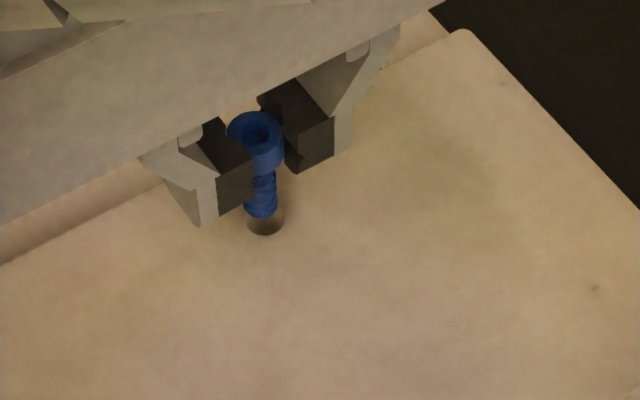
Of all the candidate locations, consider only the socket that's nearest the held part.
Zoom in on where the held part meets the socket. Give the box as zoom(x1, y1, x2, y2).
zoom(170, 120, 330, 280)
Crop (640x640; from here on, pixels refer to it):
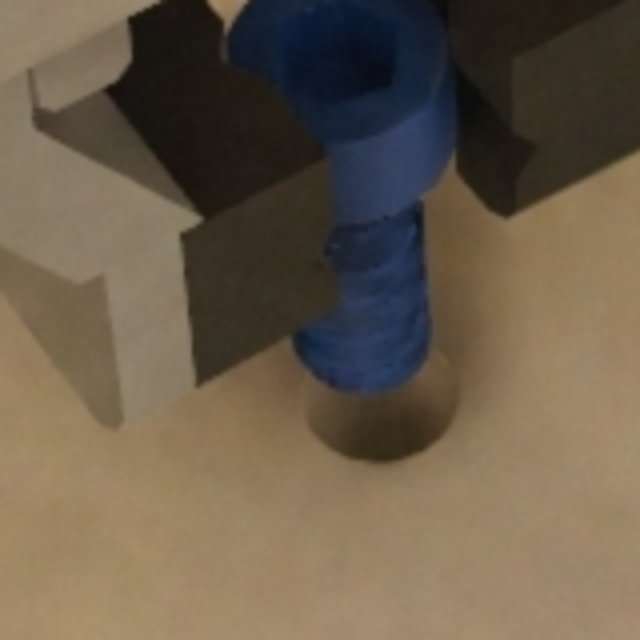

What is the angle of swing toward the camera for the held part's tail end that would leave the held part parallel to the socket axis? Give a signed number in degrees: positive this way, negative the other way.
0

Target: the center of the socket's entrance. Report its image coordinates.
[379, 394]

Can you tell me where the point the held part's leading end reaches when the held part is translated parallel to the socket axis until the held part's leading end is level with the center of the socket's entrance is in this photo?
[363, 360]

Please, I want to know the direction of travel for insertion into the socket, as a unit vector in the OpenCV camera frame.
[0.01, 0.57, 0.82]

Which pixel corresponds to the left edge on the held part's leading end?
[292, 344]

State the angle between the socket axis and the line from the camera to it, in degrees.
34°

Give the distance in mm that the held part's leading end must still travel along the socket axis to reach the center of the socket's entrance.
2.2 mm

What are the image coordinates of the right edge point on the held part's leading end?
[431, 333]

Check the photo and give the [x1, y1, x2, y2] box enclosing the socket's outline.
[303, 331, 456, 458]

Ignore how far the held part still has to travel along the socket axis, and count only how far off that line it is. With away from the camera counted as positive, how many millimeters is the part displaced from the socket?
2.5 mm

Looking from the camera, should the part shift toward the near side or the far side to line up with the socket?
Near side

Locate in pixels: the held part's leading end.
[361, 339]
